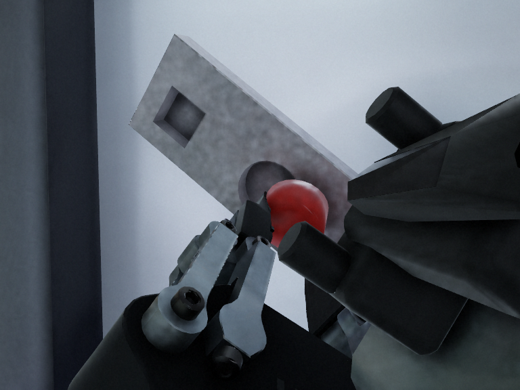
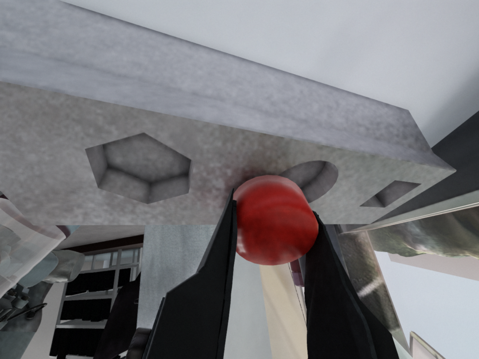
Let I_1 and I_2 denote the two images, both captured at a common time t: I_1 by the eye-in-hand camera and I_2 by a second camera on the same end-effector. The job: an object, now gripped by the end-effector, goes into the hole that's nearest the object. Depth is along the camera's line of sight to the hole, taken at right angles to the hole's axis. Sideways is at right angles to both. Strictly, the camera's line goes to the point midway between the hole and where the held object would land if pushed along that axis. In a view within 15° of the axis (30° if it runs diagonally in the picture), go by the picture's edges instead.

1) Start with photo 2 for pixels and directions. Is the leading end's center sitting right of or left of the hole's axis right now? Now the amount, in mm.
left, 16.3 mm
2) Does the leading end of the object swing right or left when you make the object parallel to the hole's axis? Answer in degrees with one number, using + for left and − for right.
1.8
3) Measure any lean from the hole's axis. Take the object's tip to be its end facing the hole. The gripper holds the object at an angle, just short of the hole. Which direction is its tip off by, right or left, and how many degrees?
Right, 1.8 degrees
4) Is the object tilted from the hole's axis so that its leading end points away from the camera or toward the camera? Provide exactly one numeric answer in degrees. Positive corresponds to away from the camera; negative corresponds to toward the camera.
20.6
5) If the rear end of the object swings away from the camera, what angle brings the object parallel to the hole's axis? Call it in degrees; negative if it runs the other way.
20.6
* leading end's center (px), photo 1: [296, 205]
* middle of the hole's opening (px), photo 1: [267, 192]
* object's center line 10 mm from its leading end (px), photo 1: [292, 219]
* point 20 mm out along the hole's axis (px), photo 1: [253, 204]
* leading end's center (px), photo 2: [267, 207]
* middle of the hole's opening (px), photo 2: [300, 188]
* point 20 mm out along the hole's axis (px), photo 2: [322, 229]
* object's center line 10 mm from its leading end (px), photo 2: [270, 224]
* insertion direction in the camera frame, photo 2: [-0.18, -0.74, 0.64]
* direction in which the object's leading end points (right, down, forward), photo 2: [0.00, -0.52, 0.86]
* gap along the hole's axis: 5.8 mm
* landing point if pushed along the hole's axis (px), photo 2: [263, 196]
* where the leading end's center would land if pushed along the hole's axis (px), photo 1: [299, 202]
